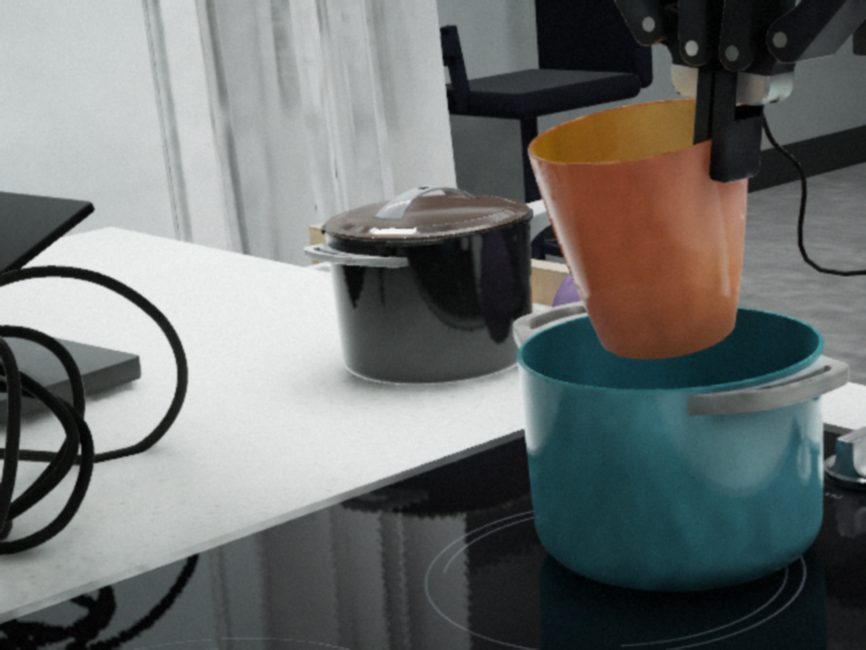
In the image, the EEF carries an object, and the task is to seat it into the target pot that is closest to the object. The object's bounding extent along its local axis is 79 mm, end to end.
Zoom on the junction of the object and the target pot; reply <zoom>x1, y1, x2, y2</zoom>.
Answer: <zoom>396, 0, 866, 470</zoom>
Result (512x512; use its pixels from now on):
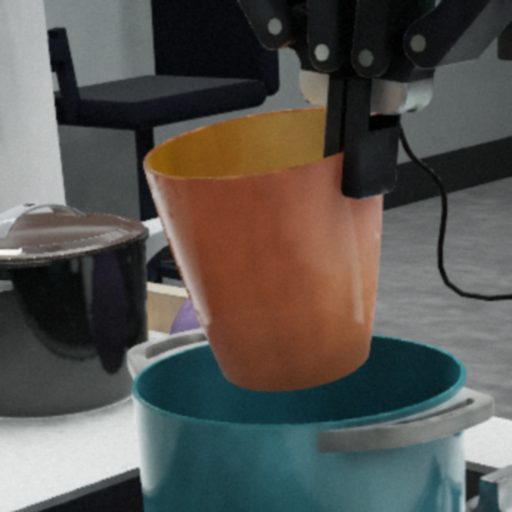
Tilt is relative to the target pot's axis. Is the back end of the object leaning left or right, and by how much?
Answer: Left, 6°
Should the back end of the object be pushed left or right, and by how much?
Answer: Right, 6°
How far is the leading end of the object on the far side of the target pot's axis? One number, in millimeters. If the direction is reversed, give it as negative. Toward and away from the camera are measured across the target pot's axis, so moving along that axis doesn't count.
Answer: -0.5
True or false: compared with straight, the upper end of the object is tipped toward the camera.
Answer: True
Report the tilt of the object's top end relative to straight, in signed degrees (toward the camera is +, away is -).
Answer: +6°
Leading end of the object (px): x=296, y=363
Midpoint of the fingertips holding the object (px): x=357, y=191
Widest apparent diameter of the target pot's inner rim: 324 px
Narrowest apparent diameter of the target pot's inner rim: 89 px
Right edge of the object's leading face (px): x=369, y=353
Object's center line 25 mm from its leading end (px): x=285, y=295
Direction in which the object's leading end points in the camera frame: [0.20, 0.92, 0.33]
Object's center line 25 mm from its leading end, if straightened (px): x=292, y=292
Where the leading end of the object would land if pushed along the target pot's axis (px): x=296, y=376
